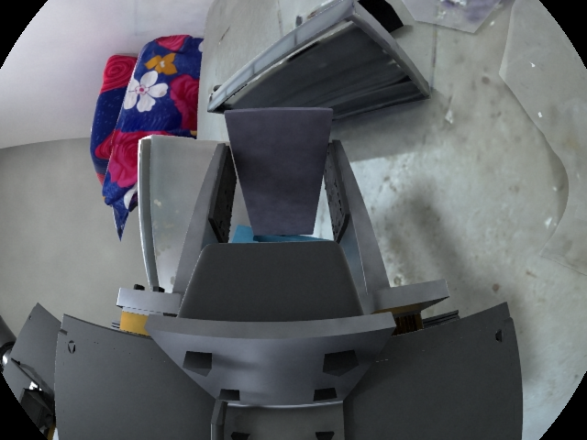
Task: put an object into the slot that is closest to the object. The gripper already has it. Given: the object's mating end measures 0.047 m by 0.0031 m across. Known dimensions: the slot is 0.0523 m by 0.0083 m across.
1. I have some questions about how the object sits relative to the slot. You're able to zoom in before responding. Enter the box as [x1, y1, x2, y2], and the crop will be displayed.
[190, 130, 400, 340]
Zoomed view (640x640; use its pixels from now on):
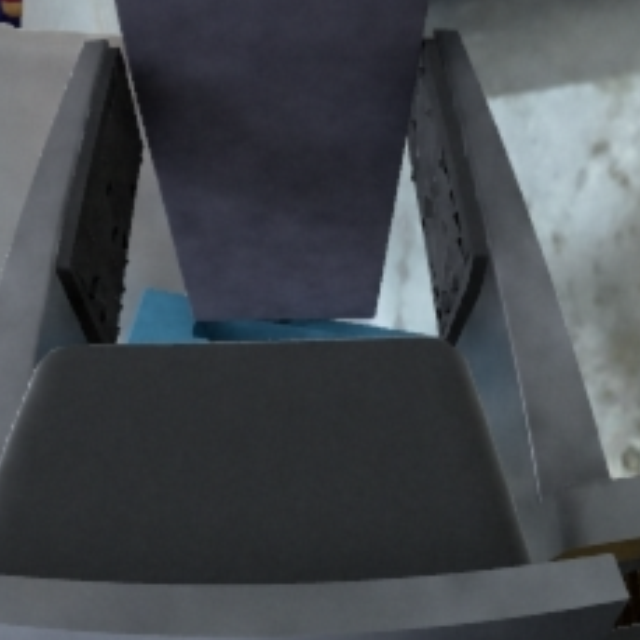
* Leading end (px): (284, 316)
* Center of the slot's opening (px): (292, 339)
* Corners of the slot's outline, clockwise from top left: (198, 309), (394, 341), (390, 370), (190, 336)
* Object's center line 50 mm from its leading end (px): (278, 192)
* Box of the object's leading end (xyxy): [194, 310, 374, 322]
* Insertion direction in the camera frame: [-0.01, 0.53, 0.85]
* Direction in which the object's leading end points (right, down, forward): [-0.02, 0.54, 0.84]
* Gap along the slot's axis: 3.1 mm
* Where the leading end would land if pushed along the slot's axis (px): (284, 322)
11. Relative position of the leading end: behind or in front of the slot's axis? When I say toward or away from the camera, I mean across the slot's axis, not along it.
Behind
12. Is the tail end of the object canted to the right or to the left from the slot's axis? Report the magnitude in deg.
0°
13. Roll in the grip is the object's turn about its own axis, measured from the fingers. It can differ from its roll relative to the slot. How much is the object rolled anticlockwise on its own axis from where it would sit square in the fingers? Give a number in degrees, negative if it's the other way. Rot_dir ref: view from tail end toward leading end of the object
-1
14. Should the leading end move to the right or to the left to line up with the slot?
Right
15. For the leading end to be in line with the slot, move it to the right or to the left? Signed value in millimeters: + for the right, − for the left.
+1.7
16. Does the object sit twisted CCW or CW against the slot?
It sits twisted 12° CCW.
